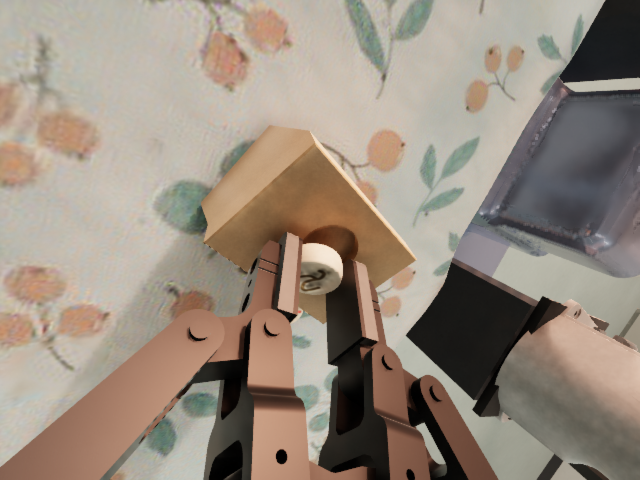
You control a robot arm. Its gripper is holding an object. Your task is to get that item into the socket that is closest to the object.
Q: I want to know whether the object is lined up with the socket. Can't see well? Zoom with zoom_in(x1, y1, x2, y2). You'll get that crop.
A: zoom_in(240, 170, 420, 350)
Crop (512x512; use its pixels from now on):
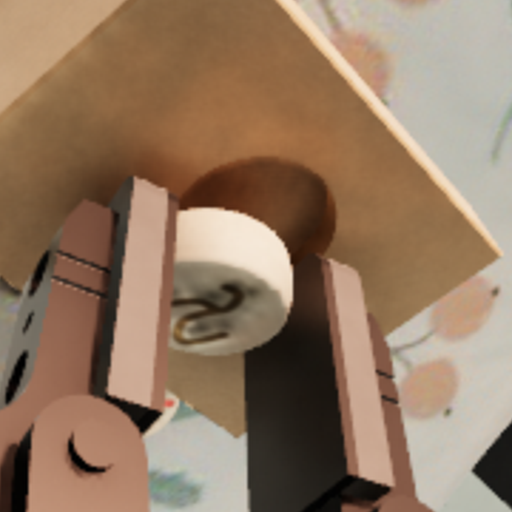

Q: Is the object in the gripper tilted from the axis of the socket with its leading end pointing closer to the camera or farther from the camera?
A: closer

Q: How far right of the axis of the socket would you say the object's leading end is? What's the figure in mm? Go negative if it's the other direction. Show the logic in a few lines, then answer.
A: Leading end at [211, 257], socket at [253, 230]
Gap along the axis ≈ 5.6 mm
Pushed straight in, it lands at [205, 235]
Its miss has a component of 46.7 px left
Scale that way ≈ 6.43 px/mm
Offset = 46.7 / 6.43 = 7.3 mm
Answer: -7.3

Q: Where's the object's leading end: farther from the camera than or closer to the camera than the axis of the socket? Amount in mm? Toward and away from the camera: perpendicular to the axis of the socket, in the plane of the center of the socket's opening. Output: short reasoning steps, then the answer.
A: Leading end at [211, 257], socket at [253, 230]
Gap along the axis ≈ 5.6 mm
Pushed straight in, it lands at [205, 235]
Its miss has a component of 8.2 px closer to the camera
Scale that way ≈ 5.04 px/mm
Offset = 8.2 / 5.04 = 1.6 mm
Answer: closer, 1.6 mm

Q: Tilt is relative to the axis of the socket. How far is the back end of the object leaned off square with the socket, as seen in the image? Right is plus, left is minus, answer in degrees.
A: -15°

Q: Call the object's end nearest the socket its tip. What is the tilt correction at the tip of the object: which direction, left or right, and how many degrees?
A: Left, 15°
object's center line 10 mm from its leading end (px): [206, 312]
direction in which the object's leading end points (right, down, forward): [0.05, -0.73, 0.68]
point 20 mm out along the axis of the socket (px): [280, 316]
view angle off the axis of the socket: 39°
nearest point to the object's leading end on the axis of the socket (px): [260, 252]
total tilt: 17°
